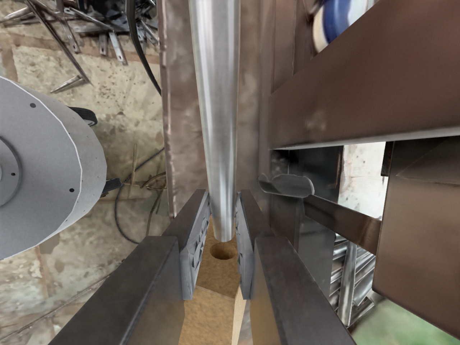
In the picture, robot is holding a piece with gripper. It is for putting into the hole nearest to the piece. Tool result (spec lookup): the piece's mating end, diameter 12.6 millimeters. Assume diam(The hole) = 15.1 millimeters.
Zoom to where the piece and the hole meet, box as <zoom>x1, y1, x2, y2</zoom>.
<zoom>150, 160, 280, 290</zoom>
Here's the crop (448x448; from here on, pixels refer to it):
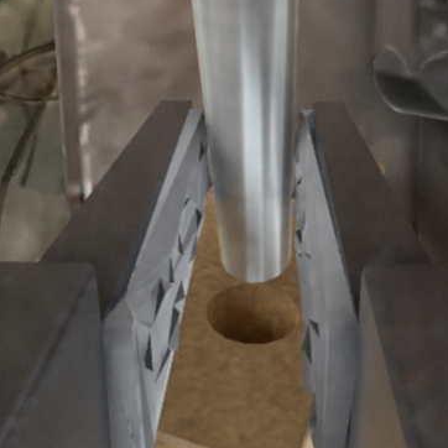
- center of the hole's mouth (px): [252, 311]
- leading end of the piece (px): [256, 260]
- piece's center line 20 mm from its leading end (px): [252, 157]
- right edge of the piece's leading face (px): [291, 260]
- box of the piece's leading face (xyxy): [222, 235, 290, 289]
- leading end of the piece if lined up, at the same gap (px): [256, 259]
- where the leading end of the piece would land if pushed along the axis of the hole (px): [253, 313]
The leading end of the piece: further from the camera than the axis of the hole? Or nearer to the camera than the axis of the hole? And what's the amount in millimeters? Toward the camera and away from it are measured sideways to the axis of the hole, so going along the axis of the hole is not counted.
0.5 mm nearer
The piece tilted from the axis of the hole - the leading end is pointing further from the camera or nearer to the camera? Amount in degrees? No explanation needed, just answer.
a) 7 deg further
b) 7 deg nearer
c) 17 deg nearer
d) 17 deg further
d
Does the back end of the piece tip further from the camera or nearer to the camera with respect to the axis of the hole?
nearer
